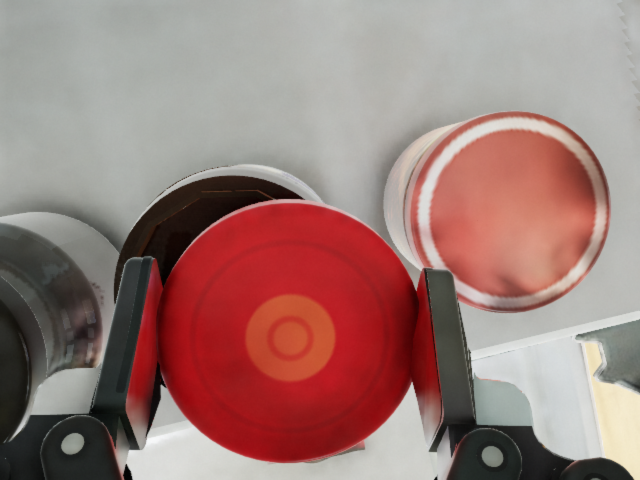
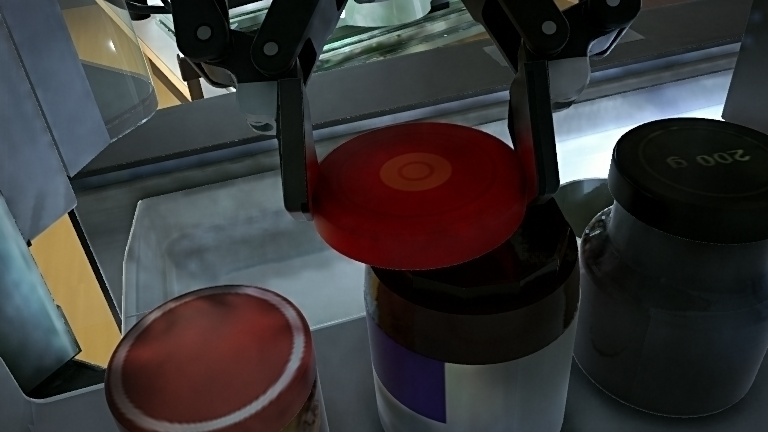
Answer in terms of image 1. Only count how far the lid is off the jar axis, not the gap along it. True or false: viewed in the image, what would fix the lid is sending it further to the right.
False
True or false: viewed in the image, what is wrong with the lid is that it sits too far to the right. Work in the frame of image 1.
True
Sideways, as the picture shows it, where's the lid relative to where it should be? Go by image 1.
Too far right
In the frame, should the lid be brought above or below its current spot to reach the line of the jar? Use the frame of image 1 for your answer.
Above
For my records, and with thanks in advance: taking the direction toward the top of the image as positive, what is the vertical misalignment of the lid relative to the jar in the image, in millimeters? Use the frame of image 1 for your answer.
-5.7 mm
